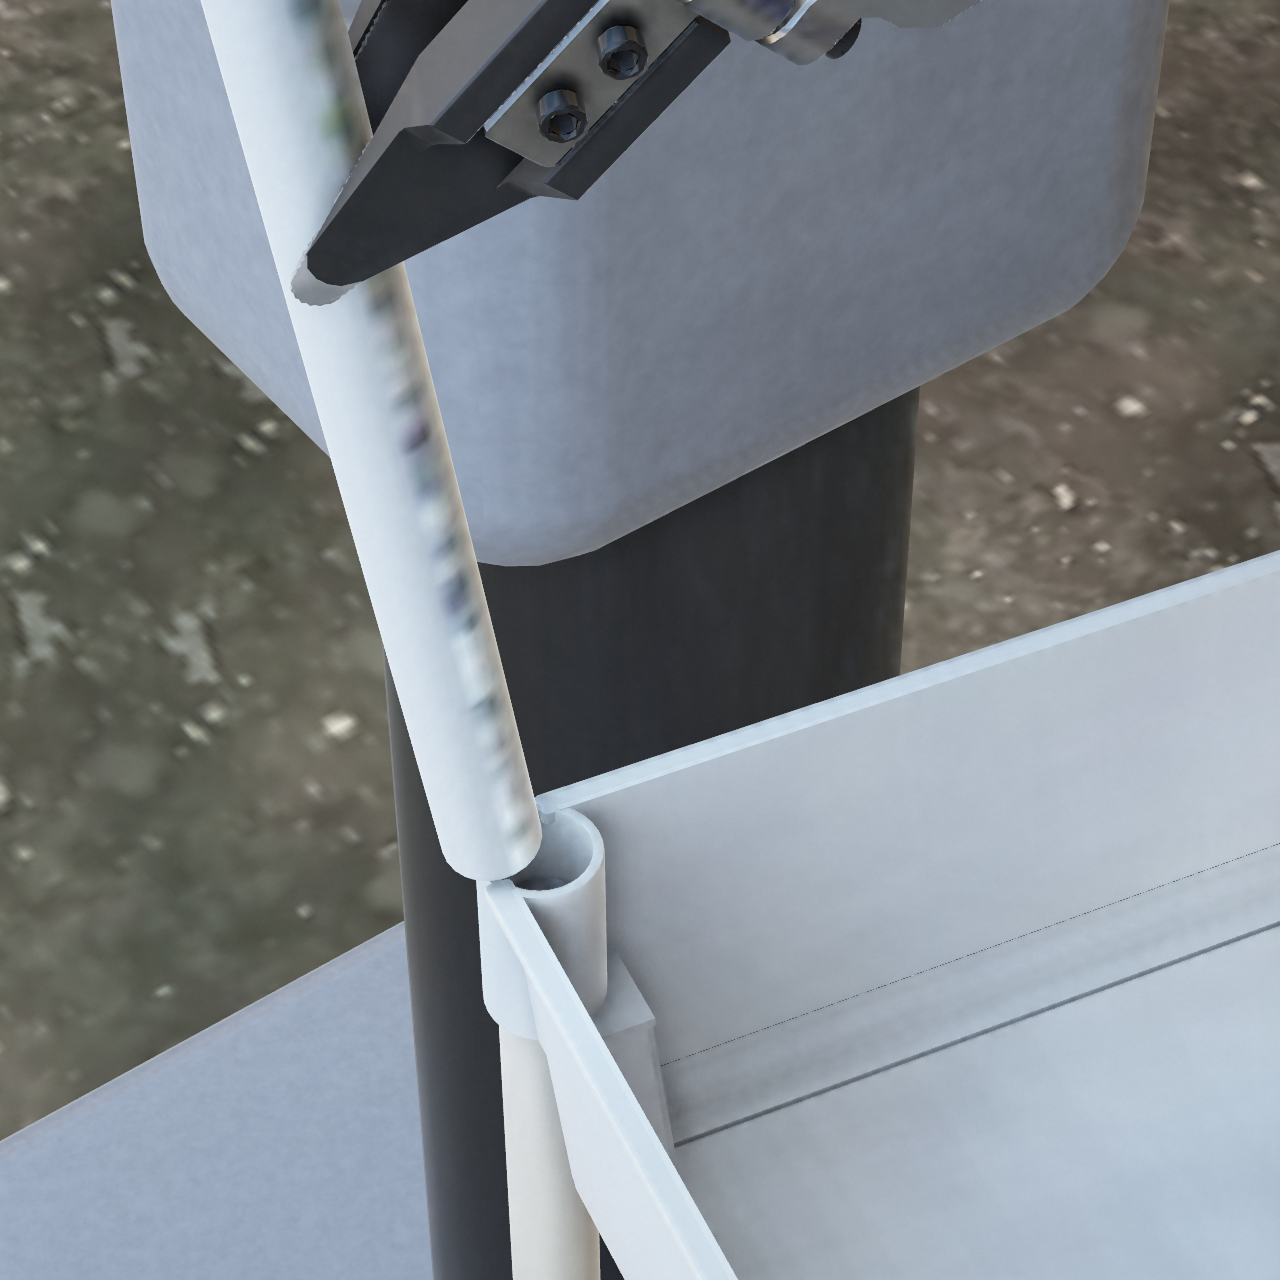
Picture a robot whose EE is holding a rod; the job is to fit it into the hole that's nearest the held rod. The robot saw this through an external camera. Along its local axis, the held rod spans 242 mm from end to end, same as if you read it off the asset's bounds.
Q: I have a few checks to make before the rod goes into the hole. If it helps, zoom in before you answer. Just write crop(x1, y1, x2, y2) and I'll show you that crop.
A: crop(280, 510, 750, 980)
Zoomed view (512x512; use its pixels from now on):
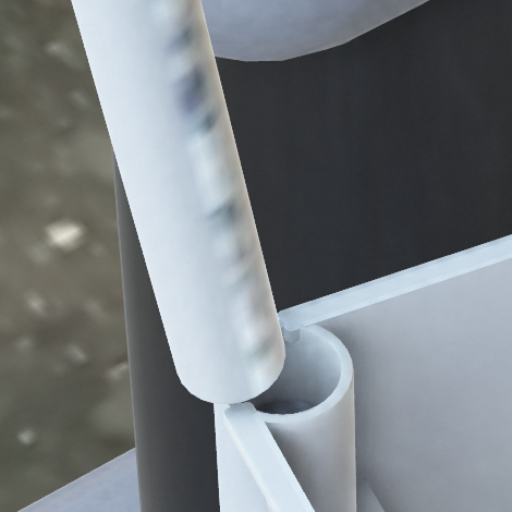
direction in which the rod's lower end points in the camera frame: [0.12, 0.63, 0.77]
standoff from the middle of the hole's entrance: 3.3 mm
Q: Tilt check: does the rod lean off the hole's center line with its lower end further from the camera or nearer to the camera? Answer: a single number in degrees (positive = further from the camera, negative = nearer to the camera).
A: 6
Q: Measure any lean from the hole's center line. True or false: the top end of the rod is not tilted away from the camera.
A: True
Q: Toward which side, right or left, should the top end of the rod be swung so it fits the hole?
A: right
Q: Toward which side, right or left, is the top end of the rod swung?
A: left
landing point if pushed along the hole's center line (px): (232, 376)
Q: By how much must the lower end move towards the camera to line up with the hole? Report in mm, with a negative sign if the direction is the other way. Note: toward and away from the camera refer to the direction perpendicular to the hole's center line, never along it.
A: -0.8
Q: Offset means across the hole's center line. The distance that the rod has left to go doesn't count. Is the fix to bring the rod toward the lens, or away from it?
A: Away from the lens, 0.8 mm.
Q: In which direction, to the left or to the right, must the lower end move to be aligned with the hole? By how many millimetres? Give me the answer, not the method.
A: right, 6.6 mm
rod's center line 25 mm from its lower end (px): (200, 242)
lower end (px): (231, 359)
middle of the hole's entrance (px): (282, 370)
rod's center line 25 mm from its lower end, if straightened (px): (223, 224)
